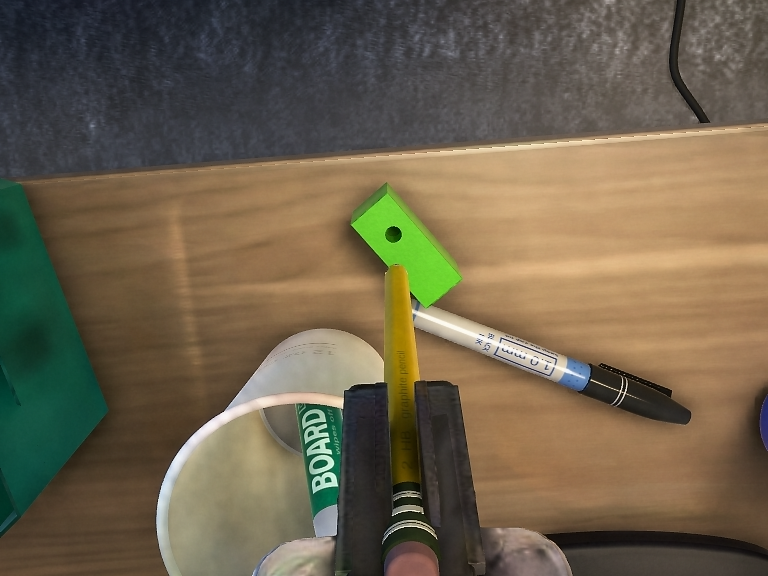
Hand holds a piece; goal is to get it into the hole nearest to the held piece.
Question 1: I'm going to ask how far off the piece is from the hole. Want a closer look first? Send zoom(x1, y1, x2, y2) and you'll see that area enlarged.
zoom(350, 200, 450, 300)
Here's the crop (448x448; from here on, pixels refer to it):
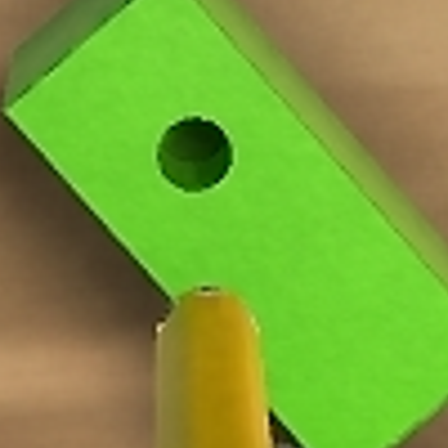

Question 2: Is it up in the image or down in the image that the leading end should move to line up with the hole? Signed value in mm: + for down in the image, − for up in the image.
-5.4

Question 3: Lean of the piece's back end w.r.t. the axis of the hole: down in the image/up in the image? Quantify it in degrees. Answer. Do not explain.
up, 1°

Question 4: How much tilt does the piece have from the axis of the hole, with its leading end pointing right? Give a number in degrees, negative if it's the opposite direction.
0

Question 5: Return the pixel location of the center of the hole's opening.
[194, 154]

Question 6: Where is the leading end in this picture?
[205, 289]

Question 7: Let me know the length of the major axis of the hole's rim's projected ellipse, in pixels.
75 px

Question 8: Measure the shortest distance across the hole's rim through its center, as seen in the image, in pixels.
73 px

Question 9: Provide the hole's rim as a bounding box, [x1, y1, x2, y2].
[157, 117, 231, 191]

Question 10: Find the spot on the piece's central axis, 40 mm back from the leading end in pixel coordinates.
[212, 420]

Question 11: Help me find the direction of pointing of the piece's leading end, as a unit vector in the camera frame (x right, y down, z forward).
[0.00, -0.24, 0.97]

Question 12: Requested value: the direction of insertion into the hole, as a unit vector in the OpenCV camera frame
[0.00, -0.26, 0.97]

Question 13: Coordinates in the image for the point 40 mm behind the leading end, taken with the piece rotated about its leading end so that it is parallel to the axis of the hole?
[217, 429]

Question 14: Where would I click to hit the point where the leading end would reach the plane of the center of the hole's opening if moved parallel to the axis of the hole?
[199, 217]
